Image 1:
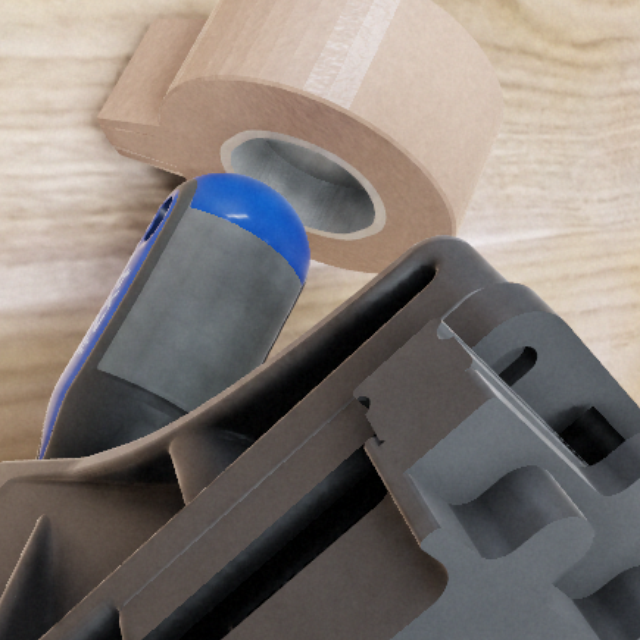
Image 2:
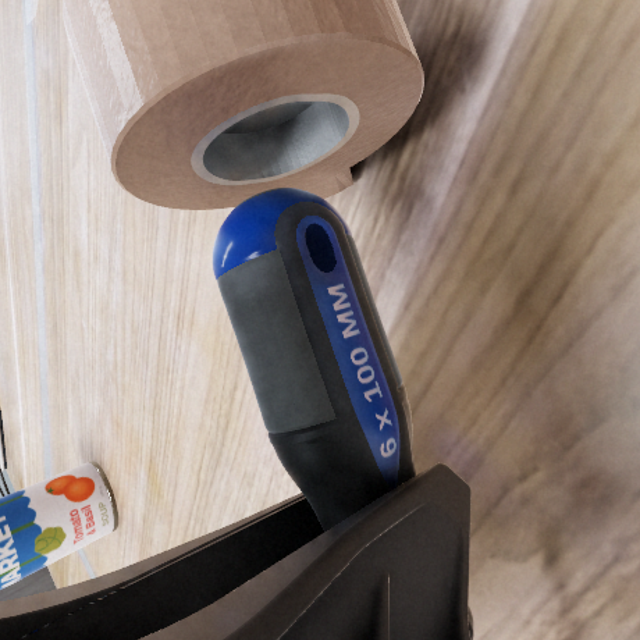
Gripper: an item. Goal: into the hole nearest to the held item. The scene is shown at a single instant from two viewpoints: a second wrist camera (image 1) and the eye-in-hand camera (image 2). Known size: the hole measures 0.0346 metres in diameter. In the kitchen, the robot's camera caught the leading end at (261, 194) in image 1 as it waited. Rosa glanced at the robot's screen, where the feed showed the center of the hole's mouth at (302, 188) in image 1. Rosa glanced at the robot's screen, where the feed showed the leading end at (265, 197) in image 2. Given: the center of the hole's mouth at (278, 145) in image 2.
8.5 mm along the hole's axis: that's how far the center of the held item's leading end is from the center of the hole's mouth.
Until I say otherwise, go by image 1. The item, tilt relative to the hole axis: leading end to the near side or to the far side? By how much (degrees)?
far side, 0.3°
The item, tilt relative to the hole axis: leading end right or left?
right
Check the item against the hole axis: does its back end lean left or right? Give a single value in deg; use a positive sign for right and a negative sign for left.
-1.7
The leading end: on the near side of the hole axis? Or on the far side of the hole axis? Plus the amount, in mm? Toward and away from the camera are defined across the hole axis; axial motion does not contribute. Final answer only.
near side, 5.8 mm
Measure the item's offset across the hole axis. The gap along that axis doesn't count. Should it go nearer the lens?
No
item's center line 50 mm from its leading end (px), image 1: (150, 398)
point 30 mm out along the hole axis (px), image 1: (246, 303)
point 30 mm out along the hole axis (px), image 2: (322, 267)
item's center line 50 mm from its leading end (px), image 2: (333, 396)
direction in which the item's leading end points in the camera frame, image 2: [-0.33, -0.94, 0.05]
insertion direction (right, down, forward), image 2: [-0.34, -0.94, 0.08]
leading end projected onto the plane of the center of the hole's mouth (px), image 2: (253, 165)
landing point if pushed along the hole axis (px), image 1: (277, 162)
